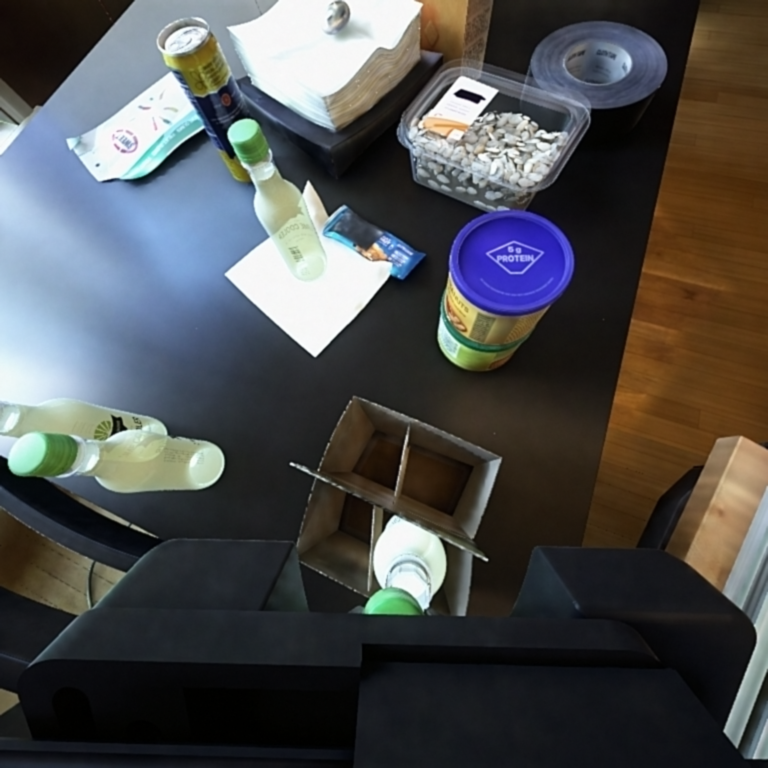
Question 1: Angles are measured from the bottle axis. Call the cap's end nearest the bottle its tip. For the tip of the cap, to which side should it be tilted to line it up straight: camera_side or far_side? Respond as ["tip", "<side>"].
["tip", "camera_side"]
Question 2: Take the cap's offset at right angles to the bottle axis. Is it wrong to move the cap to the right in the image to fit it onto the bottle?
No
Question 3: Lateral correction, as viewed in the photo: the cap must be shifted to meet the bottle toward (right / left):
Right
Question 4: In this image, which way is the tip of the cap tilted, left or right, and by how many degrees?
Left, 5 degrees
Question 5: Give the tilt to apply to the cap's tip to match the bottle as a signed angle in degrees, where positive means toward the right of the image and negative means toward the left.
+5°
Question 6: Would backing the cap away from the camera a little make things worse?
Yes
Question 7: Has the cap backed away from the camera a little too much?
Yes
